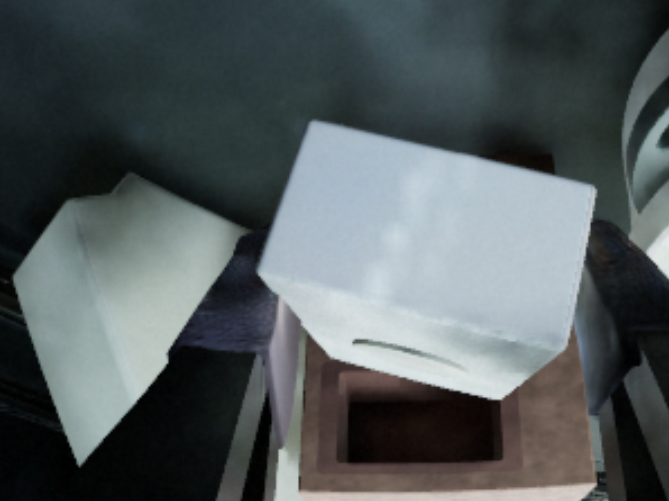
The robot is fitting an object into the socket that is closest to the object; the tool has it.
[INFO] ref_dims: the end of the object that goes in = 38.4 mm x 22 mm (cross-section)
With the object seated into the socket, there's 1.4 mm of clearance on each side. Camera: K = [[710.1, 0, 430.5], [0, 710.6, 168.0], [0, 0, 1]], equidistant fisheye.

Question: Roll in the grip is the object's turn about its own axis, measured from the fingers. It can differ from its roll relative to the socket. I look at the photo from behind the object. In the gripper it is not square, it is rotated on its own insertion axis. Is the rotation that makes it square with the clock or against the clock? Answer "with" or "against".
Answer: against
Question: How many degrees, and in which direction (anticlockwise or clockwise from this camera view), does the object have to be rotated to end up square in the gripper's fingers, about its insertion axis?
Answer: 15°, anticlockwise
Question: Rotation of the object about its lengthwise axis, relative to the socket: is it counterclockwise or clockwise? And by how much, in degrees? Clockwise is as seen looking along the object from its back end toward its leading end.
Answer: Clockwise, 15 degrees
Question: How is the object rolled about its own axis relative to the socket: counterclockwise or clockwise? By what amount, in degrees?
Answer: Clockwise, 15 degrees
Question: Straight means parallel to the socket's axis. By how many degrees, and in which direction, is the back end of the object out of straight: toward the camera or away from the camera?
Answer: 14°, toward the camera
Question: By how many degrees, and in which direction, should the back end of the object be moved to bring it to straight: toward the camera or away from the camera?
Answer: 14°, away from the camera
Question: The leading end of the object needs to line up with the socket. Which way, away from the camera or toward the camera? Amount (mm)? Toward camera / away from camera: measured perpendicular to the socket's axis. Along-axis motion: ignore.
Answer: Toward, 9 mm
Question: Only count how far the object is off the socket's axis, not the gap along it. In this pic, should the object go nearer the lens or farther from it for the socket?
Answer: Nearer
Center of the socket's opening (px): (419, 416)
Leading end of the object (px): (426, 331)
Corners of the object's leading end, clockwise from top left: (355, 263), (523, 304), (501, 401), (328, 357)
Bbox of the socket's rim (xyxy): [335, 368, 504, 463]
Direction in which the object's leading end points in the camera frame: [-0.01, 0.39, 0.92]
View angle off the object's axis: 10 degrees
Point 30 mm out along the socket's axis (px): (417, 374)
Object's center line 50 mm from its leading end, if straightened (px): (425, 199)
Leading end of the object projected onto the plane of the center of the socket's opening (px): (427, 382)
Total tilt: 14 degrees
